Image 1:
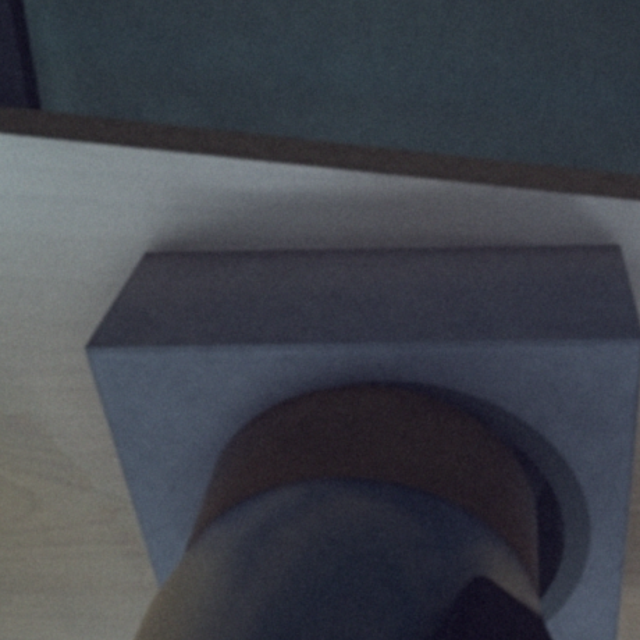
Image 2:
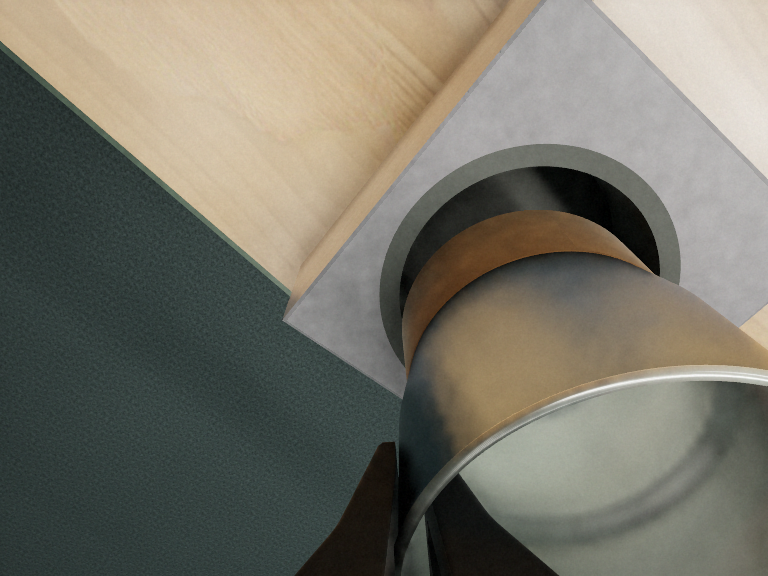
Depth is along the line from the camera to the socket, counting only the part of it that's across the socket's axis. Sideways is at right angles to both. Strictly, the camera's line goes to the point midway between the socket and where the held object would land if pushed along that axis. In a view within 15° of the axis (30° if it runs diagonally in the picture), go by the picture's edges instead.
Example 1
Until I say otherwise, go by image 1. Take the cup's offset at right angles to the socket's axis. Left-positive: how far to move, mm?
-6.1 mm
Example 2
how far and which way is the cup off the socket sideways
6.1 mm left
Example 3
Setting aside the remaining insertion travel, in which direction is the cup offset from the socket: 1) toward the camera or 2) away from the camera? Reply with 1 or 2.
1
